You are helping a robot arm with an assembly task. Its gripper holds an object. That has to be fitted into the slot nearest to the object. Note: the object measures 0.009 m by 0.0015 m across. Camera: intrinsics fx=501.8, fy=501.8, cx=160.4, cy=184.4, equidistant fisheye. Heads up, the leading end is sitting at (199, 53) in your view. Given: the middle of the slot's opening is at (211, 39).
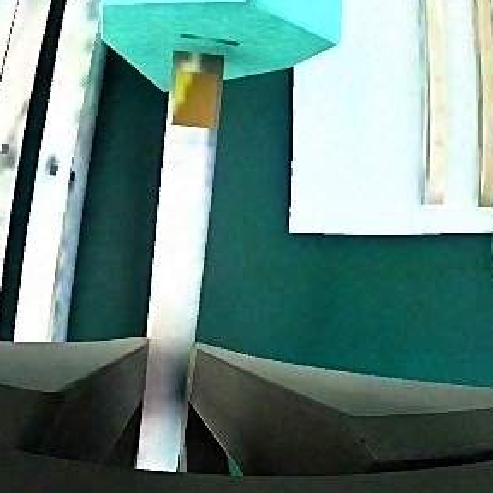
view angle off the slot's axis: 75 deg
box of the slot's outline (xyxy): [179, 33, 242, 46]
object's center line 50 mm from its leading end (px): (171, 326)
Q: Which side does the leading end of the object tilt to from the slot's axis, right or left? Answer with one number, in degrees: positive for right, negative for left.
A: -1
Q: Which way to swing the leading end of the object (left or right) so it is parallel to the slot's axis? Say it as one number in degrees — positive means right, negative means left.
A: 1
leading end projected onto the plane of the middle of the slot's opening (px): (199, 47)
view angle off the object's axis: 81 deg
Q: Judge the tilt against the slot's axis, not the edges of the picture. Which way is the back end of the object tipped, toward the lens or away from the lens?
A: Away from the lens
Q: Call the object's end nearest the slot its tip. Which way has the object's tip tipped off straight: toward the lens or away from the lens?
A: Toward the lens, by 5°.
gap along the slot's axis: 1.1 mm
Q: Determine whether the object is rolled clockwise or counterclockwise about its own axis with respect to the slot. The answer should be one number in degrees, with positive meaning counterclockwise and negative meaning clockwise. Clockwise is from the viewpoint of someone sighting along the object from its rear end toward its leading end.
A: 6
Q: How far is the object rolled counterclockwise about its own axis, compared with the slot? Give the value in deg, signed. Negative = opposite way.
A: 6
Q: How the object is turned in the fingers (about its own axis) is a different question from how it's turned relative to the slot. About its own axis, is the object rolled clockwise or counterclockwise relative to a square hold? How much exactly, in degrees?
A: clockwise, 2 deg
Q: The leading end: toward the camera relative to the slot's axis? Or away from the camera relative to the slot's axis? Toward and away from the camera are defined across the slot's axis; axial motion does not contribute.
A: away
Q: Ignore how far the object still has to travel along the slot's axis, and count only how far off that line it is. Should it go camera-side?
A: Yes.
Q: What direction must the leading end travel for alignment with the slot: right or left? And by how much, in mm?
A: right, 1.8 mm
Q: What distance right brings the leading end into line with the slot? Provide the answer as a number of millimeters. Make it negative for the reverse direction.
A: 1.8
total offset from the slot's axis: 6.1 mm
